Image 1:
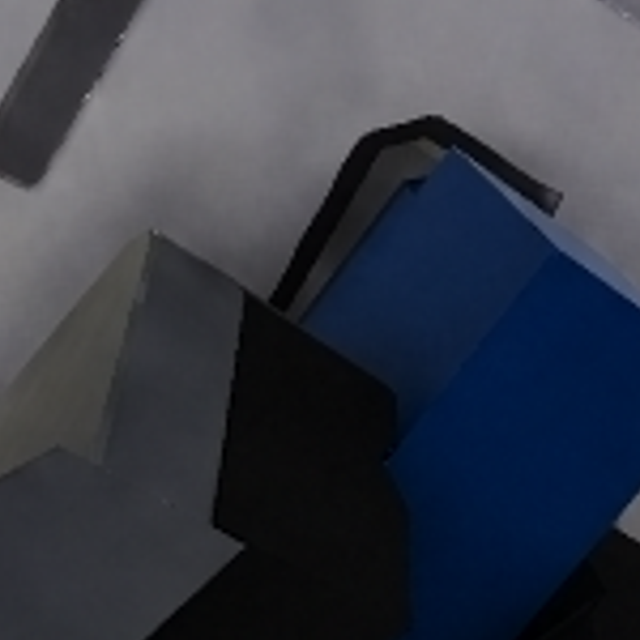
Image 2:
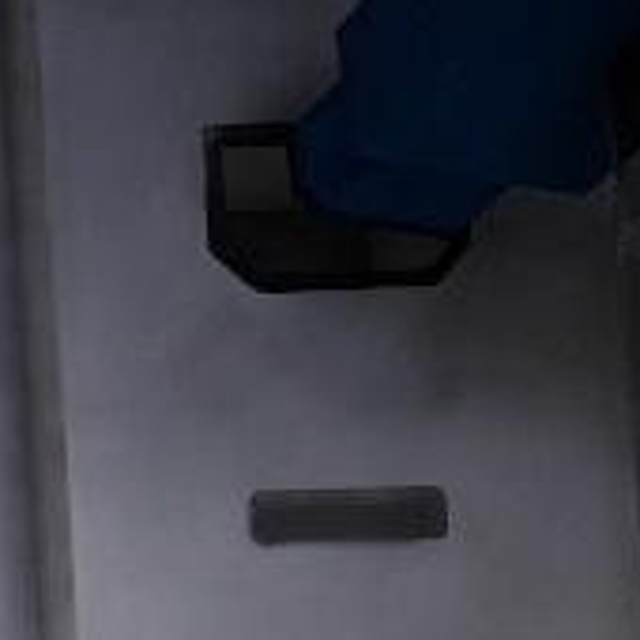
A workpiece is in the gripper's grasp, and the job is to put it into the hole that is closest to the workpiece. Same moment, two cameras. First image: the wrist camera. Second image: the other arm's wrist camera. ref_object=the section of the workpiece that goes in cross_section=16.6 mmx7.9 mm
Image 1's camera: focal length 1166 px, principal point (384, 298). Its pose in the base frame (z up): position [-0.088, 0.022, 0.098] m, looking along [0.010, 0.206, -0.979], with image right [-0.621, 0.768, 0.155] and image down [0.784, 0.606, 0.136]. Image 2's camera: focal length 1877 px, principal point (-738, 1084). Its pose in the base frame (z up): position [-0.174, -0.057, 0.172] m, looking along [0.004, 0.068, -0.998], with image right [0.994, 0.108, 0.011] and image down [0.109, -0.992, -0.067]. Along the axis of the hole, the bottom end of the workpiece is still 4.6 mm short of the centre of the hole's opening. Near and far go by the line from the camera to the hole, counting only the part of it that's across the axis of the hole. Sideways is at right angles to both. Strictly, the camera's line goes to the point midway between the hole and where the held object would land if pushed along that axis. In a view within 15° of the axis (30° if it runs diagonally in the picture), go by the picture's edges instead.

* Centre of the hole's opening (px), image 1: (398, 280)
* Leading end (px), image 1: (392, 285)
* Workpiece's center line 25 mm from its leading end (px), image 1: (498, 470)
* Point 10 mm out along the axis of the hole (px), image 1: (424, 299)
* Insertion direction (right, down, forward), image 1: [-0.16, -0.14, 0.98]
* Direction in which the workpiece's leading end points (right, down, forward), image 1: [-0.20, -0.37, 0.91]
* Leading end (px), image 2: (376, 189)
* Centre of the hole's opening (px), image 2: (338, 205)
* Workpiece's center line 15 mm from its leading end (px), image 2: (523, 54)
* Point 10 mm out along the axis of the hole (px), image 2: (410, 139)
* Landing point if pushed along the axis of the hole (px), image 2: (344, 218)
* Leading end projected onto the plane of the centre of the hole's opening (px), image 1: (381, 277)
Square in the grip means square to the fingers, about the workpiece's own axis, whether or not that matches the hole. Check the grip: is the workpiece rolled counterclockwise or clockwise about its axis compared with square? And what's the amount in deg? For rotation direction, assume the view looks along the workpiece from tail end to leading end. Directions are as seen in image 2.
Counterclockwise, 1 deg
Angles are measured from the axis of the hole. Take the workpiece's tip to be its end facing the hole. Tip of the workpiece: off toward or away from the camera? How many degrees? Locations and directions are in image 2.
Toward, 14°
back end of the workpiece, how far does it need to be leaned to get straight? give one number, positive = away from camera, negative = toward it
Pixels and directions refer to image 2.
-14°
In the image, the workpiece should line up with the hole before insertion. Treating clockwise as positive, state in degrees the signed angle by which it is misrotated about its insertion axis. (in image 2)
+4°
